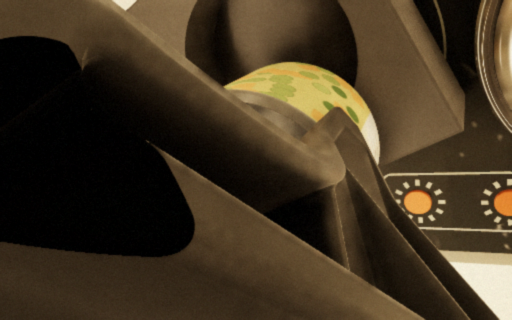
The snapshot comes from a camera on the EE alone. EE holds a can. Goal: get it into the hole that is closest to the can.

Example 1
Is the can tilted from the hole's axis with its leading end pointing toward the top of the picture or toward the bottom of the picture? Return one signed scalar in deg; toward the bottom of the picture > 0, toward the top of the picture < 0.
+5

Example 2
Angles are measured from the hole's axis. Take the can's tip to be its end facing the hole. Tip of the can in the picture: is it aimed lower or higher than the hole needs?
lower

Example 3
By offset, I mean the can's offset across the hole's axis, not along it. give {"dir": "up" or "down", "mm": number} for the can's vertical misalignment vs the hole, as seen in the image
{"dir": "down", "mm": 30.4}

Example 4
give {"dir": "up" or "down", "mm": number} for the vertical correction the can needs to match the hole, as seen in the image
{"dir": "up", "mm": 30.4}

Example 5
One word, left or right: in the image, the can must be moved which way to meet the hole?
left

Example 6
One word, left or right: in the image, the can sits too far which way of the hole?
right

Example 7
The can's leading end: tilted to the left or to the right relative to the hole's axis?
Left

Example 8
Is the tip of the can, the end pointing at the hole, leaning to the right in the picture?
No
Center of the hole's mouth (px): (265, 61)
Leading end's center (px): (293, 146)
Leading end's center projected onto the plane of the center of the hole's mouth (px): (296, 143)
